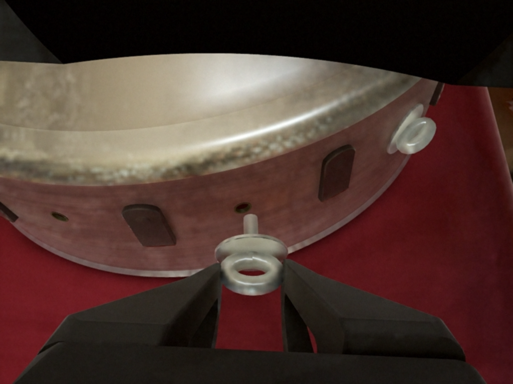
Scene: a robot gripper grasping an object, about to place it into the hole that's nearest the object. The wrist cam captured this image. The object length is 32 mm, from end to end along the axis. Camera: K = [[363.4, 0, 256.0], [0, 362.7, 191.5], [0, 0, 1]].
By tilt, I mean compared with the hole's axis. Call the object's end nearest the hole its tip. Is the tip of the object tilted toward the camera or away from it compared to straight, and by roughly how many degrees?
Away from the camera, 3.1°
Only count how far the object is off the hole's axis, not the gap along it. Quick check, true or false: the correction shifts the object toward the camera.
False
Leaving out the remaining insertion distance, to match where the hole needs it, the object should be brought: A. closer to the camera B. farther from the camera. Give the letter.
B
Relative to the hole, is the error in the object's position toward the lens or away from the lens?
Toward the lens
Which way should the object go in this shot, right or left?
It should go left.
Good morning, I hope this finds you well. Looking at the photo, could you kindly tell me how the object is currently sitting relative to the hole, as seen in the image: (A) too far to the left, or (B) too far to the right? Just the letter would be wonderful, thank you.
B
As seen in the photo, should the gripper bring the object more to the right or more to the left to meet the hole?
It should bring it more to the left.
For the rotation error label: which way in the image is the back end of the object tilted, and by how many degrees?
Left, 12.5°
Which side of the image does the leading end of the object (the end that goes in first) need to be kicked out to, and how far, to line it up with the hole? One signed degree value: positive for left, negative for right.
12.5°
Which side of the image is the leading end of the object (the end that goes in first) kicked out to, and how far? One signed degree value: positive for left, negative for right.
-12.5°
